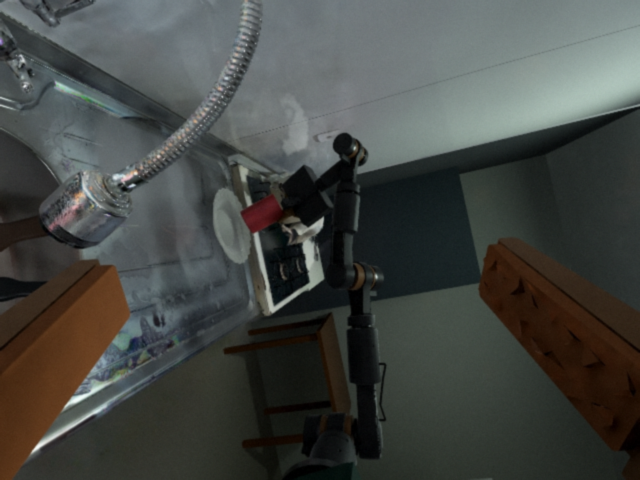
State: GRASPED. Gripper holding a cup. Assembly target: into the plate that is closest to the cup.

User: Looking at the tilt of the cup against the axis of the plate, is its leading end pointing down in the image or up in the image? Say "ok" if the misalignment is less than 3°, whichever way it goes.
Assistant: Down
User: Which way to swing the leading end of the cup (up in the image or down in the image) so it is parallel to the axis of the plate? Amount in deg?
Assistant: 15.7° up
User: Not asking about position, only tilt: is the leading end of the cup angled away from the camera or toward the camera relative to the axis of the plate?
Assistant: Toward
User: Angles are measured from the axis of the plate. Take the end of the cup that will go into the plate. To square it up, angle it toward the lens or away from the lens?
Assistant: Away from the lens
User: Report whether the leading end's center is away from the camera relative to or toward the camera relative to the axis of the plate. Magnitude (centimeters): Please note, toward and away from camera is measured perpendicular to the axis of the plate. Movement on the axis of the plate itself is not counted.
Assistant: Unclear from this view: somewhere between 0.60 cm away and 3.50 cm away. A closer look or another angle would help.
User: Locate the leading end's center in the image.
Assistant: [246, 222]
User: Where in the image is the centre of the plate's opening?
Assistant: [233, 225]
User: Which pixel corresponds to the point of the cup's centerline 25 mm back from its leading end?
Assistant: [254, 218]
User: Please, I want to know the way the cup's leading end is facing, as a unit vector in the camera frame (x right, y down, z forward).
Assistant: [-0.87, 0.48, -0.05]
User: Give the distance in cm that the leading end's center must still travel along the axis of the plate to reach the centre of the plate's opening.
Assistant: Can't tell exactly from this far: roughly 0.00 to 9.20 cm. A closer look would settle it.
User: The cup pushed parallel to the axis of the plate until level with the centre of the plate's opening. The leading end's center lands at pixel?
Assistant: [235, 225]
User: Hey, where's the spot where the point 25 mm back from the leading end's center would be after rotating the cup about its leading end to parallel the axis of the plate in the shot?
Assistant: [254, 220]
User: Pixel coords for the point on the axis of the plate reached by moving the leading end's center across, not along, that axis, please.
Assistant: [244, 223]
